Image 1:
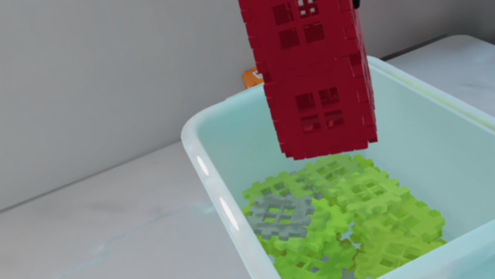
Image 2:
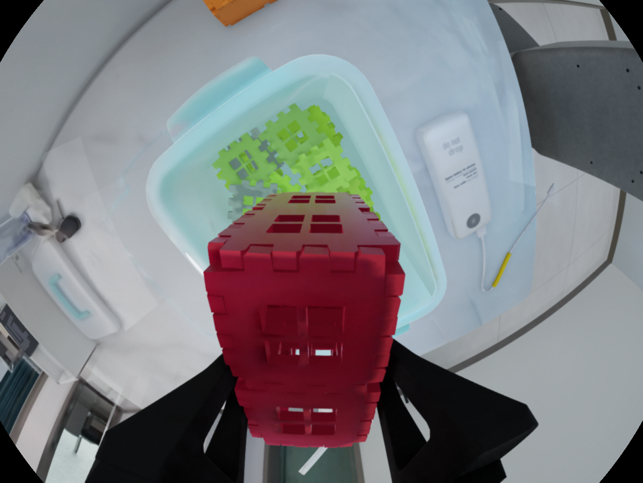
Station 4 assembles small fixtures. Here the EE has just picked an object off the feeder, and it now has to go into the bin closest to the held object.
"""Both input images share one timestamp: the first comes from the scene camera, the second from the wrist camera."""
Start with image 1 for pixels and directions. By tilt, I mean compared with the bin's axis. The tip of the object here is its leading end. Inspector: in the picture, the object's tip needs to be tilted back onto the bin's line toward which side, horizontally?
Left
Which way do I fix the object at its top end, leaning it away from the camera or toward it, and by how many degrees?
Toward the camera, 10°
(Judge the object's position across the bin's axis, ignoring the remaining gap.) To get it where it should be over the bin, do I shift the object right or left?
left
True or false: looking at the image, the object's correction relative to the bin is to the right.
False
